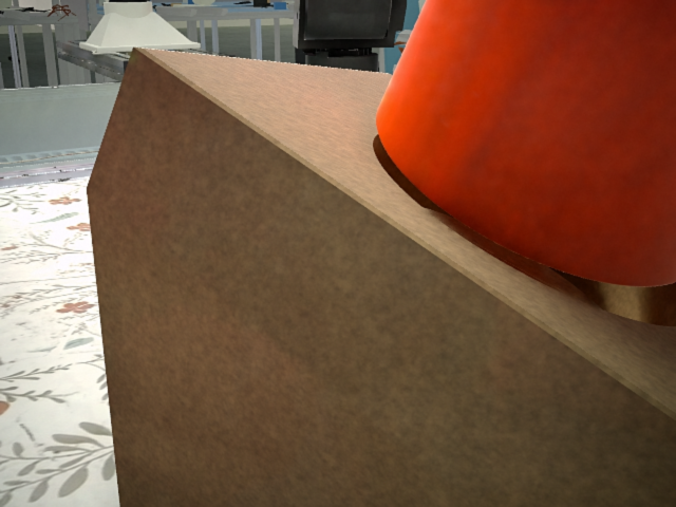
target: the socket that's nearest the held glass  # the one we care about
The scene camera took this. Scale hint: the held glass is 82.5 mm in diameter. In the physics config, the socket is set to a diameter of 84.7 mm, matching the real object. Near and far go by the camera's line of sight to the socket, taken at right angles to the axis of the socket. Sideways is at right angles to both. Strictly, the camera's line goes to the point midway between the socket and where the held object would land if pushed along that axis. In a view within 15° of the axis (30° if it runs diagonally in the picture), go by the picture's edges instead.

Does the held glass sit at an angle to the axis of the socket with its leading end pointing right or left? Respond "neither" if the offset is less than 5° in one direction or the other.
neither

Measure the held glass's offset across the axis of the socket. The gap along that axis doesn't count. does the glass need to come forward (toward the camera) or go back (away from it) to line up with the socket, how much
forward, 4 mm

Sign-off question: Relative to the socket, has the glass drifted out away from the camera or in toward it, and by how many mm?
Out away from the camera, 4 mm

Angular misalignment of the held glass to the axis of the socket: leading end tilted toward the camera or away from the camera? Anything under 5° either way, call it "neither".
away

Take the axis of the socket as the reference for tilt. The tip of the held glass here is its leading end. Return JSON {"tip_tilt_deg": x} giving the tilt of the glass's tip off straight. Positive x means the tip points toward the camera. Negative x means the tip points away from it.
{"tip_tilt_deg": -11}
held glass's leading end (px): [537, 174]
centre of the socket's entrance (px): [534, 216]
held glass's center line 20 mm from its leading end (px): [577, 101]
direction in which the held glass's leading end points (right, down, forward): [-0.32, 0.78, 0.55]
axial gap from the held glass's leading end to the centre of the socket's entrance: 8 mm
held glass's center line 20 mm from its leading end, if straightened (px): [581, 99]
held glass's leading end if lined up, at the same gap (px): [552, 186]
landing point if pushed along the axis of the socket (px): [520, 203]
